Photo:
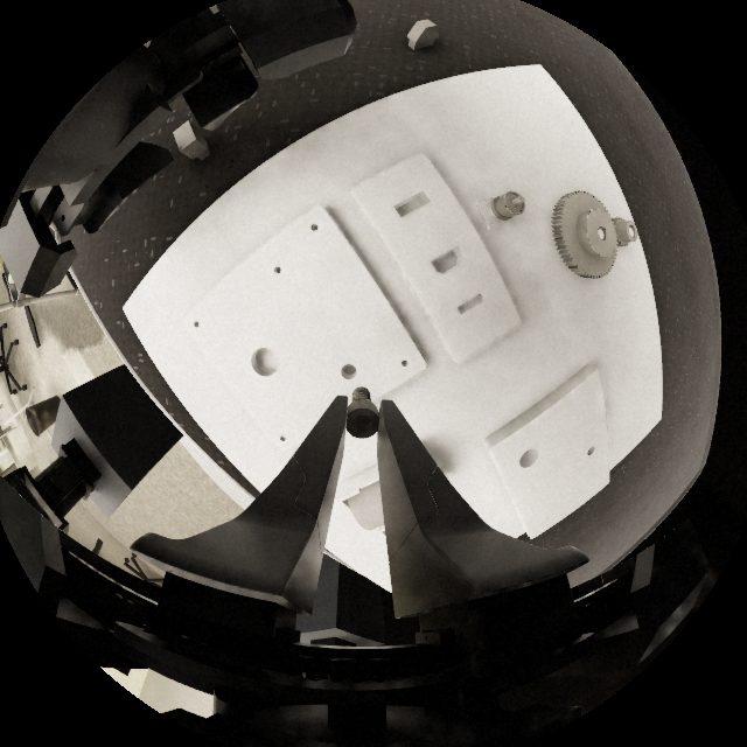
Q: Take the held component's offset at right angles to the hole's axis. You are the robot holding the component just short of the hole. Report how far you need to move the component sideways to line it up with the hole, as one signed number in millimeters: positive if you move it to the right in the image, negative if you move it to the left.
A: -6.9 mm
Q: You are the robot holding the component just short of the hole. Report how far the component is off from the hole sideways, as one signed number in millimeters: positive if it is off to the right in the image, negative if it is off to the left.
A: +6.9 mm
